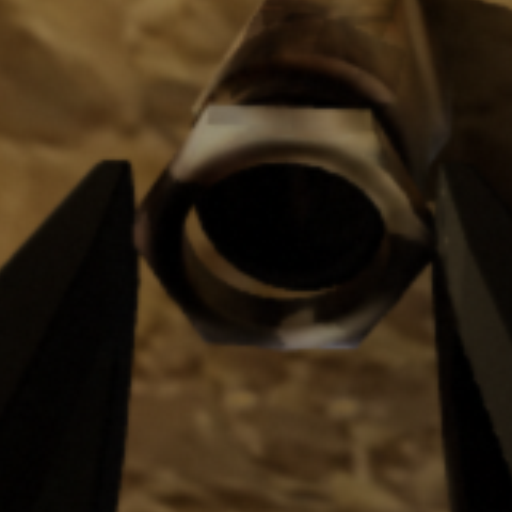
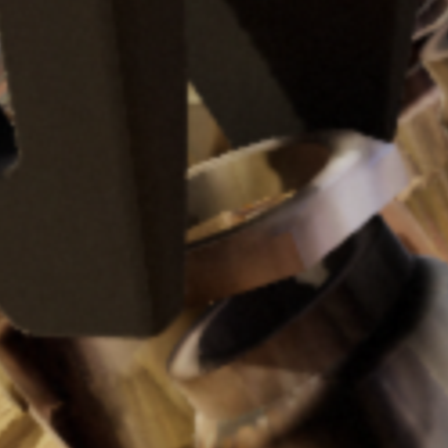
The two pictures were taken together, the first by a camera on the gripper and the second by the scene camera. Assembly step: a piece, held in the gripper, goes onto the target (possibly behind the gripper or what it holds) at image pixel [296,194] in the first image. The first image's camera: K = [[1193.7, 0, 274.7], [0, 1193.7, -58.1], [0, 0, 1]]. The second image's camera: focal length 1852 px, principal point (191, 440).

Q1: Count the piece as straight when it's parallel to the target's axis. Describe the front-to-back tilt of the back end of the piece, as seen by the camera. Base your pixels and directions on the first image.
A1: Leaning away from the camera

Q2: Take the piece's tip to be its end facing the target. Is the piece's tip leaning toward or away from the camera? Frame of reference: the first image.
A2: It's leaning toward the camera.

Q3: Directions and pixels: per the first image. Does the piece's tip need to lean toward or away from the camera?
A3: It needs to lean away from the camera.

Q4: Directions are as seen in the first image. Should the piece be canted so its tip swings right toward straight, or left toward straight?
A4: Right
